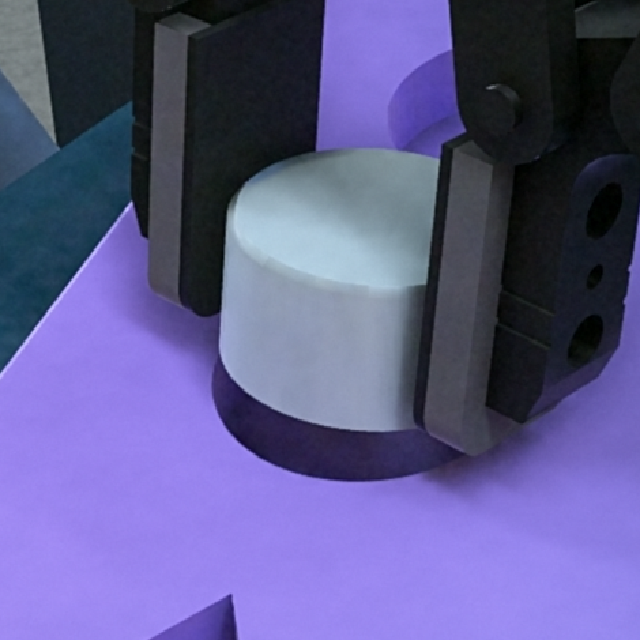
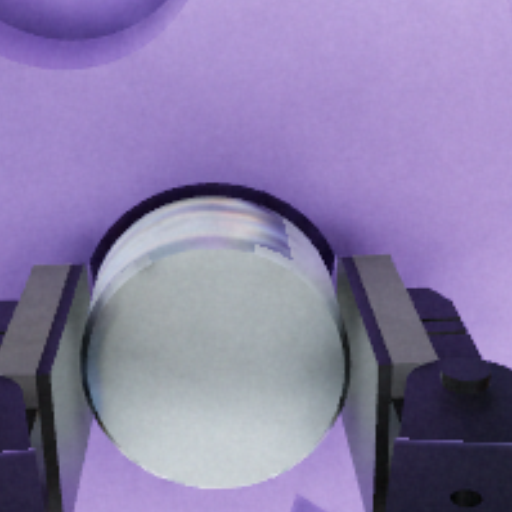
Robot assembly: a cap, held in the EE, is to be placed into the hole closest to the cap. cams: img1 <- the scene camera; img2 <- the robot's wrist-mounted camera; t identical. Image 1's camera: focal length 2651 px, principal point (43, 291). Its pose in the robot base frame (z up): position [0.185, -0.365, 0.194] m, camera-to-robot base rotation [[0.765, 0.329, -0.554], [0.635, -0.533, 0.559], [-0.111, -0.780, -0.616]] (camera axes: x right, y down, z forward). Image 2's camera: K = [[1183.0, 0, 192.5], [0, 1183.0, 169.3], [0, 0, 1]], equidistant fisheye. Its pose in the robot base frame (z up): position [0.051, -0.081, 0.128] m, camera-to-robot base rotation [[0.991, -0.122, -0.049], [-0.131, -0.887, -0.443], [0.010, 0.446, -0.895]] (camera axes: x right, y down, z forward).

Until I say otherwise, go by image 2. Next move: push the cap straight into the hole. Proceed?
No. Tilt the cap's rear end 11° further from the camera, pivoting on its leading end. Then guide it straight in.
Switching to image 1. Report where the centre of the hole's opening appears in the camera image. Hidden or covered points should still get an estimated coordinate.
(364, 374)
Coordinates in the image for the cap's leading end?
(362, 350)
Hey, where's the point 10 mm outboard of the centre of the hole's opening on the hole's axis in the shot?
(361, 309)
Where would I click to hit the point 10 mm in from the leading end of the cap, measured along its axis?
(369, 276)
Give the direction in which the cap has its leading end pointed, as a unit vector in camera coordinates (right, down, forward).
[-0.02, 0.86, 0.51]
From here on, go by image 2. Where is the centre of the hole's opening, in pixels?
(214, 301)
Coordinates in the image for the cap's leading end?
(214, 316)
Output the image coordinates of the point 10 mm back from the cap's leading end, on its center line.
(215, 346)
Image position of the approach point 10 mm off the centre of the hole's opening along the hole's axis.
(216, 341)
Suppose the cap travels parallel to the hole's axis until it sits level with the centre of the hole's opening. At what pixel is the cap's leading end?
(213, 301)
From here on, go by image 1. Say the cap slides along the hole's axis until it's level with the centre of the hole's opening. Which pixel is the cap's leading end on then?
(363, 374)
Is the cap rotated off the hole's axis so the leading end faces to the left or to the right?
Left
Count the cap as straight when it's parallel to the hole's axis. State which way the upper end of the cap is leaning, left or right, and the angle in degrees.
Right, 7 degrees
